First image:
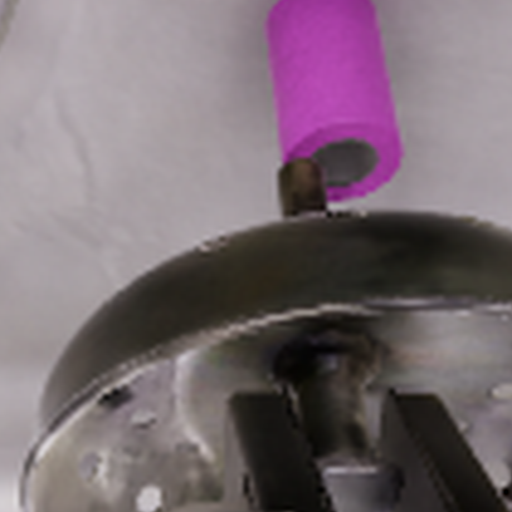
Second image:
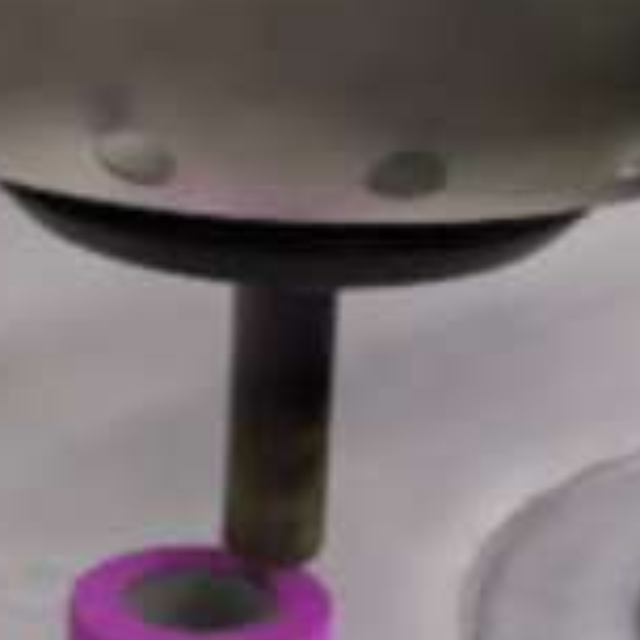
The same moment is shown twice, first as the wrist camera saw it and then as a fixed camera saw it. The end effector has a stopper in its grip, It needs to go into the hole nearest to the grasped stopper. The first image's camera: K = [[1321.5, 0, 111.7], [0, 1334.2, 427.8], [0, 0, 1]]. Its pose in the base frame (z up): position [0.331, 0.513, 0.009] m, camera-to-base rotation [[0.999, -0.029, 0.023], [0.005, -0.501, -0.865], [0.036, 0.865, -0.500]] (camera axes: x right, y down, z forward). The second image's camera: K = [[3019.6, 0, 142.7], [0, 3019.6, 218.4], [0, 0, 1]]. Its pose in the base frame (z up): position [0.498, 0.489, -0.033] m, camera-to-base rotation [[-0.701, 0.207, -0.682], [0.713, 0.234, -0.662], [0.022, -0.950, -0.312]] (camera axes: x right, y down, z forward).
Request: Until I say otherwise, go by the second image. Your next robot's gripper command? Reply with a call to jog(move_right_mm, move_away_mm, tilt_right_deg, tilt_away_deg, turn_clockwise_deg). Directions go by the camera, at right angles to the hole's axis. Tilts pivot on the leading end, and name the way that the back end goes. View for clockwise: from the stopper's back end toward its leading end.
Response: jog(-4.4, -4.6, -1, 0, 0)
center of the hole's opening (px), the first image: [342, 163]
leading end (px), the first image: [299, 169]
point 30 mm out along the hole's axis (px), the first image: [371, 340]
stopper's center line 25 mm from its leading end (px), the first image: [318, 314]
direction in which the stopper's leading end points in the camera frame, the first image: [-0.03, -0.86, 0.51]
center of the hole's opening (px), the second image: [201, 599]
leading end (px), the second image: [271, 556]
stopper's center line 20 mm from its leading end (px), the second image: [286, 267]
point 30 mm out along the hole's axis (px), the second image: [215, 151]
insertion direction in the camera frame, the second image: [-0.02, 0.95, 0.31]
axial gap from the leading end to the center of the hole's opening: 1.1 mm
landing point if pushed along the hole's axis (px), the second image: [270, 572]
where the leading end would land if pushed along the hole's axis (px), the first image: [298, 163]
